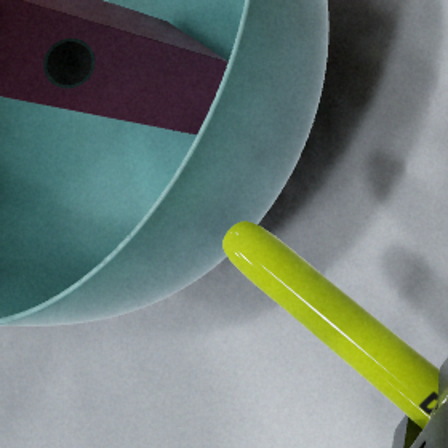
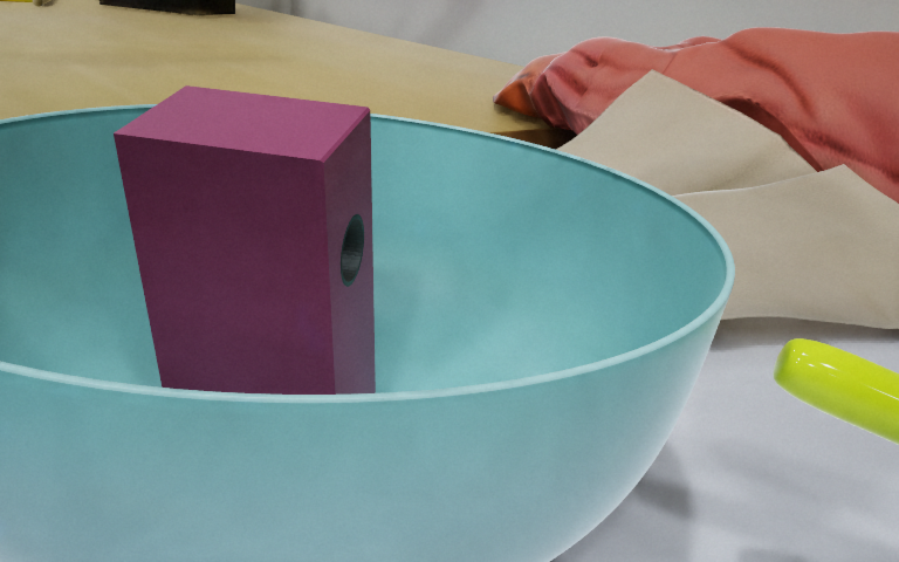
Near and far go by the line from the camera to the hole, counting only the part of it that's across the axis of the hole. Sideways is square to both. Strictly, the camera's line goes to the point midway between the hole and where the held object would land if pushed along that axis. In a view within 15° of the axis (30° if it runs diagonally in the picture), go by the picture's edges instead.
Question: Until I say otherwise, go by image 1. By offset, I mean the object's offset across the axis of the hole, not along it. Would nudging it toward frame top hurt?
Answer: No
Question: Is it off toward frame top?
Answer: No
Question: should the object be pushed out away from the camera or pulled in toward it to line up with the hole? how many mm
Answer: pulled in toward the camera, 7.4 mm
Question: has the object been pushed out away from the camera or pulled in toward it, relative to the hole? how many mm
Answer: pushed out away from the camera, 7.4 mm
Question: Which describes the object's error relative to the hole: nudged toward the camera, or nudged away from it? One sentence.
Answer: It's nudged away from the camera.
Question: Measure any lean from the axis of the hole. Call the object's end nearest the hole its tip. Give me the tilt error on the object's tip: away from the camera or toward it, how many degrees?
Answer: Toward the camera, 15°
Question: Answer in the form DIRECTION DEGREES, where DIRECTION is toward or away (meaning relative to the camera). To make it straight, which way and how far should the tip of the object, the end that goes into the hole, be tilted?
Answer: away 15
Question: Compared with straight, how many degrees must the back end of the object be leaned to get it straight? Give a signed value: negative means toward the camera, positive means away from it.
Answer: -15°
